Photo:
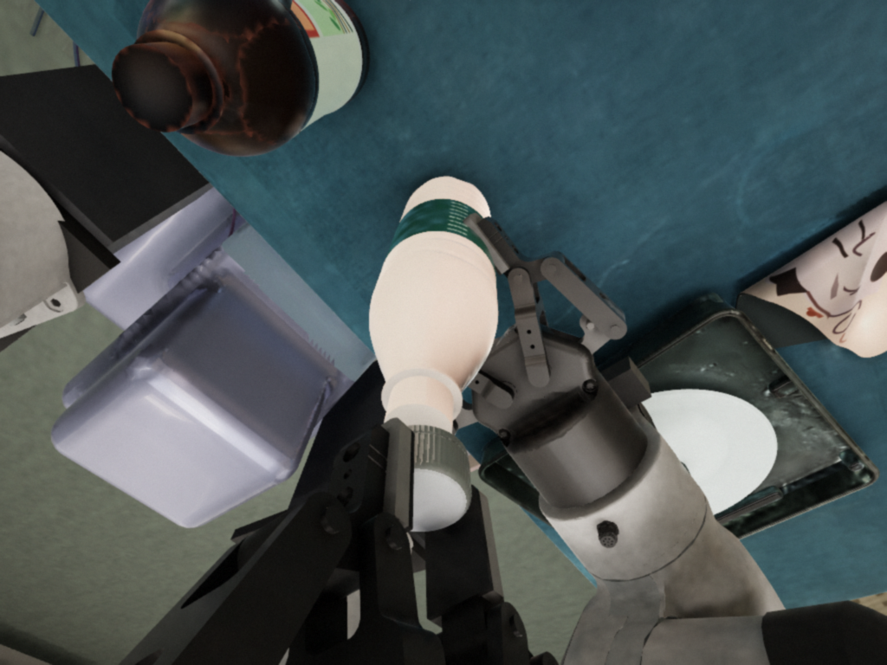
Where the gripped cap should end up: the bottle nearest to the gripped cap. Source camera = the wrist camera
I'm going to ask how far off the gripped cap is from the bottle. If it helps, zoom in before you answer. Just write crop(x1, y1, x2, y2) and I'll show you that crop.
crop(350, 350, 530, 530)
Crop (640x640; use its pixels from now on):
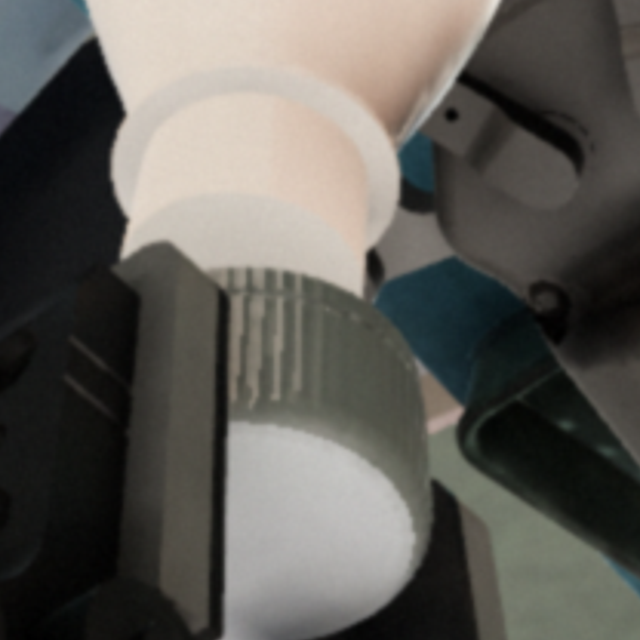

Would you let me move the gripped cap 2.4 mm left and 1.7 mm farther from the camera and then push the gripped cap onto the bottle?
No. Tilt the gripped cap's rear end 3° left, pivoting on its leading end. Then make that move, and push it straight on.
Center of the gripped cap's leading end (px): (251, 388)
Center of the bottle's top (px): (240, 284)
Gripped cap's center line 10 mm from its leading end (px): (245, 473)
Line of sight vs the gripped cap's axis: 48°
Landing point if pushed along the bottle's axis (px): (266, 275)
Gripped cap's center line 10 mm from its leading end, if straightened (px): (239, 475)
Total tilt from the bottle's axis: 3°
